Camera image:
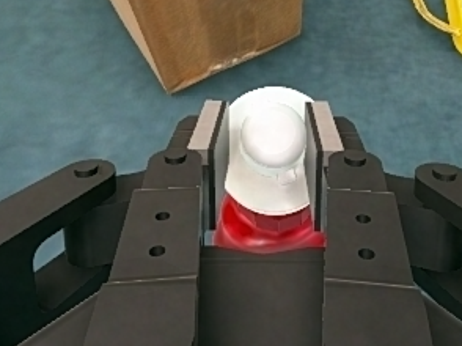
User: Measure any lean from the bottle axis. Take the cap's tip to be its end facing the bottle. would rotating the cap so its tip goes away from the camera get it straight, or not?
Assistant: no
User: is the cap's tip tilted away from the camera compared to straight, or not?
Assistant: yes
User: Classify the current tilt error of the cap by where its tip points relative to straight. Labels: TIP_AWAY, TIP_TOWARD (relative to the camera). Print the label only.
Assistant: TIP_AWAY
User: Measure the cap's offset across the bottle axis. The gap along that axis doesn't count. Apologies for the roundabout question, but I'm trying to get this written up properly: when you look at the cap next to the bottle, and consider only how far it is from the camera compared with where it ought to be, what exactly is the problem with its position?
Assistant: It's too close to the camera
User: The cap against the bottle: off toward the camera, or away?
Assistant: toward the camera
